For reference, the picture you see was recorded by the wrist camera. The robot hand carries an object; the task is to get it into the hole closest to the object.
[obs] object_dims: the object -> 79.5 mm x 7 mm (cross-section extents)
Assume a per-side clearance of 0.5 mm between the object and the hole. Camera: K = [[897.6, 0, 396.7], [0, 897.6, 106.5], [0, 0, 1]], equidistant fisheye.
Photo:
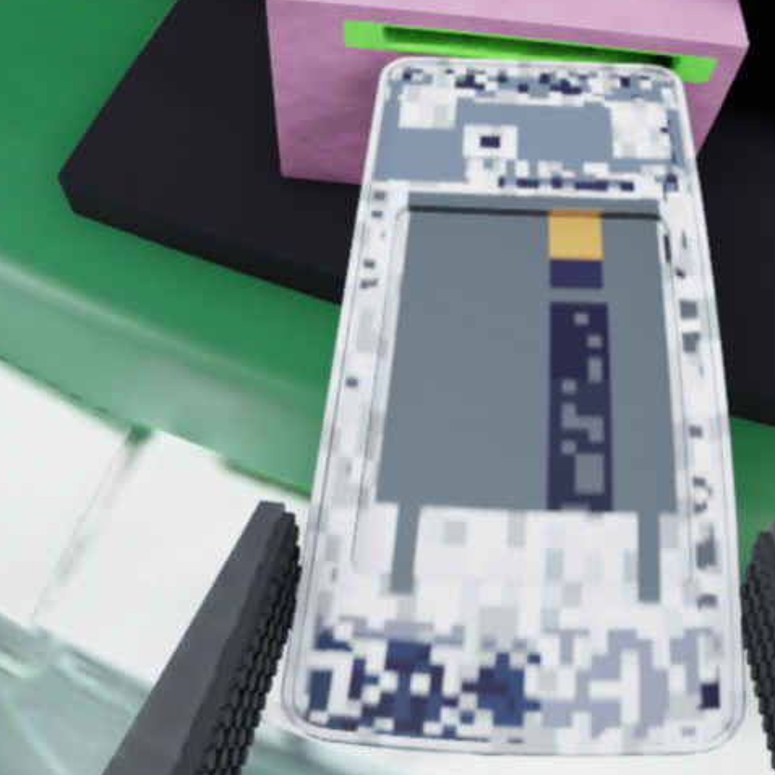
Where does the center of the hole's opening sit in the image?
(532, 51)

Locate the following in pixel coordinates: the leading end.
(532, 68)

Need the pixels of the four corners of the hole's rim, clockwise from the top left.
(382, 25), (682, 57), (674, 77), (381, 47)

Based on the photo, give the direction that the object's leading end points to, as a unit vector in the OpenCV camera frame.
[0.10, -0.71, 0.69]

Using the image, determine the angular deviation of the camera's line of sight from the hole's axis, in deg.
46 degrees

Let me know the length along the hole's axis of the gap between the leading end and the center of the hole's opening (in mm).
2.4 mm

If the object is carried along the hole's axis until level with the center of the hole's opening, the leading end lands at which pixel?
(532, 61)

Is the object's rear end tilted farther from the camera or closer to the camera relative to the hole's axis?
Closer

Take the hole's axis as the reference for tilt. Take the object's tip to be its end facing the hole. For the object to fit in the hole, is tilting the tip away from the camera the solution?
No

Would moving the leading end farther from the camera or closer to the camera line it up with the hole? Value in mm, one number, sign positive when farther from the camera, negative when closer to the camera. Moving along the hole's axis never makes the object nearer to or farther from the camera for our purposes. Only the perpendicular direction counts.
-3.9

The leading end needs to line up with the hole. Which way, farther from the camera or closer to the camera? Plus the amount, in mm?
Closer, 3.9 mm

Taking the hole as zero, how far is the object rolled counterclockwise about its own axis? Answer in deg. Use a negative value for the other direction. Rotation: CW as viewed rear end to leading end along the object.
6

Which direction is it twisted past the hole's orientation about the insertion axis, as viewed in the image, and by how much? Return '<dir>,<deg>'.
counterclockwise,6
